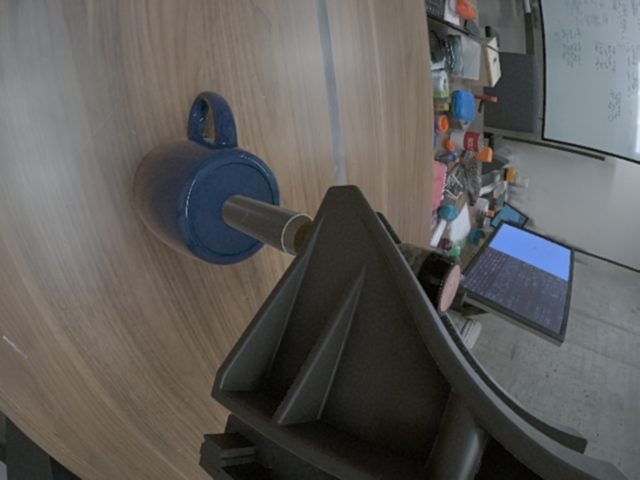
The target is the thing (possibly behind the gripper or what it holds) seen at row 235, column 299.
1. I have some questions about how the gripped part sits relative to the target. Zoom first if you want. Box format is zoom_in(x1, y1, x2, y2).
zoom_in(240, 180, 340, 280)
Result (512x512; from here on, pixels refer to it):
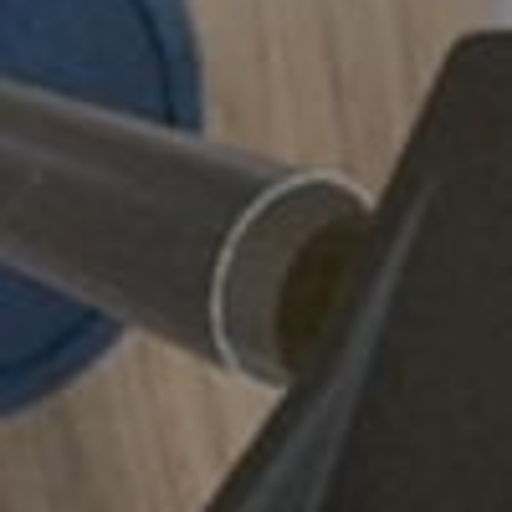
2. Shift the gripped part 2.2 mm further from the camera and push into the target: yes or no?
Yes. It's already straight, so go ahead.
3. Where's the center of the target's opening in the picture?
(305, 286)
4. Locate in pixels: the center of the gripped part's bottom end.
(347, 304)
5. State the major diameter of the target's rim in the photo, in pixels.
215 px
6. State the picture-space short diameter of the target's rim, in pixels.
155 px
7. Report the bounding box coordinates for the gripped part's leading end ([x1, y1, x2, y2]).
[270, 205, 418, 401]
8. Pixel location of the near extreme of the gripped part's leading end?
(279, 277)
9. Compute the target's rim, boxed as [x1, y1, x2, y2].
[221, 180, 384, 388]
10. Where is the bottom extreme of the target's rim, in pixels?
(266, 386)
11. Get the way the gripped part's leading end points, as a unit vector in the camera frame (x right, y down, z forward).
[-0.71, -0.24, 0.66]
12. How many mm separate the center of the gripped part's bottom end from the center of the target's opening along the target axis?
7.4 mm
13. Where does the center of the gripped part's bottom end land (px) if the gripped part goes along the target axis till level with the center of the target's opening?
(287, 280)
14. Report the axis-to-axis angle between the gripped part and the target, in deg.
2°
